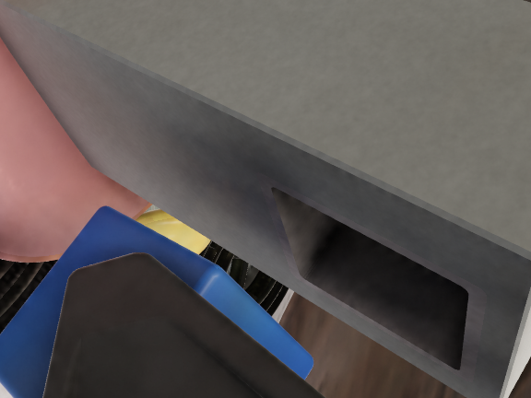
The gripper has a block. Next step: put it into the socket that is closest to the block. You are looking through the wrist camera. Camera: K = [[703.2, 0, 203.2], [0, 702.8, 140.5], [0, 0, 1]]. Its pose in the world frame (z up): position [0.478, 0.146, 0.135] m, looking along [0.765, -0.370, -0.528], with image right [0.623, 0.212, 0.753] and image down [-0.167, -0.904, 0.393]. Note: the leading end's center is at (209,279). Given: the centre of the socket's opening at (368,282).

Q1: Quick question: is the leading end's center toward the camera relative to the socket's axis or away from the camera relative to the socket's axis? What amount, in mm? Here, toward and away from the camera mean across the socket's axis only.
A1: toward, 2.3 mm
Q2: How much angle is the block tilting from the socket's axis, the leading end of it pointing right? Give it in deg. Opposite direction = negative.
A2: -2
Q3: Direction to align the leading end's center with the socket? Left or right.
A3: right
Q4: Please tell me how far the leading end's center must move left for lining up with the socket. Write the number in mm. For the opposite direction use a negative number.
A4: -20.0
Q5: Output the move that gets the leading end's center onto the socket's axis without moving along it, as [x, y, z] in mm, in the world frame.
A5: [6.2, -7.1, 17.9]
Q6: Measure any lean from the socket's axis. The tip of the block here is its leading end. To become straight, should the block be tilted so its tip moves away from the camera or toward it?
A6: It should be tilted so its tip moves away from the camera.
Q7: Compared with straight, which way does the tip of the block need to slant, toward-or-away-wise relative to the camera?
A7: Away from the camera
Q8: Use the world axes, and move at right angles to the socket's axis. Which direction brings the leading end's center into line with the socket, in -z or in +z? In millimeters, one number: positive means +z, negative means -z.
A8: 17.9
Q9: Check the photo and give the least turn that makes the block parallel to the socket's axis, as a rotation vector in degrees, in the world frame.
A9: [0, 0, -5]
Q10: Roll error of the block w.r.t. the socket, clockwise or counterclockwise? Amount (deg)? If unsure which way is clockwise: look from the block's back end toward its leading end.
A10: counterclockwise, 18 deg
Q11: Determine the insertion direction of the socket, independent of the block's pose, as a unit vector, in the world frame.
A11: [0.75, 0.66, 0.00]
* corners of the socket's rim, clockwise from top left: (269,184), (469,290), (459,372), (300,276)
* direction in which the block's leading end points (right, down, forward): [0.58, -0.77, 0.27]
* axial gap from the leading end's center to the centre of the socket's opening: 15.8 mm
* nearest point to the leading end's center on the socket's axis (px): (313,364)
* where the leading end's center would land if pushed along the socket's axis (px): (268,203)
